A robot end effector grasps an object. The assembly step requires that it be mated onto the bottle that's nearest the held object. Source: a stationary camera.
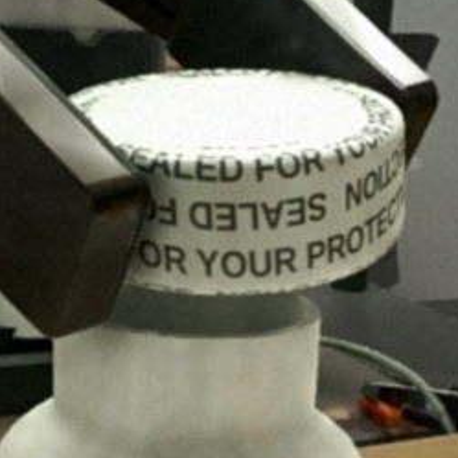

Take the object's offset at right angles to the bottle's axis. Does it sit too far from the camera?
No.
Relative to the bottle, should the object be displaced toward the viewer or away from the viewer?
Away from the viewer
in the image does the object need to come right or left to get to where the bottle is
left
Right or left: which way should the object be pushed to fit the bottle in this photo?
It should be pushed to the left.
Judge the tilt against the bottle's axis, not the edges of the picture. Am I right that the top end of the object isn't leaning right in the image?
Yes
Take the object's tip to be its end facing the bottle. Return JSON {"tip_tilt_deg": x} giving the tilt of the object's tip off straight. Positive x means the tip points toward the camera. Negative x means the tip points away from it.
{"tip_tilt_deg": -8}
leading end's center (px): [236, 237]
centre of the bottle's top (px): [189, 301]
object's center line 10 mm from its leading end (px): [231, 154]
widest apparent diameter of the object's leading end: 335 px
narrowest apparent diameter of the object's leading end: 114 px
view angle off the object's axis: 70°
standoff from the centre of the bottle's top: 9.1 mm
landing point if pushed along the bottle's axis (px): [232, 312]
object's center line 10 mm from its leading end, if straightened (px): [239, 151]
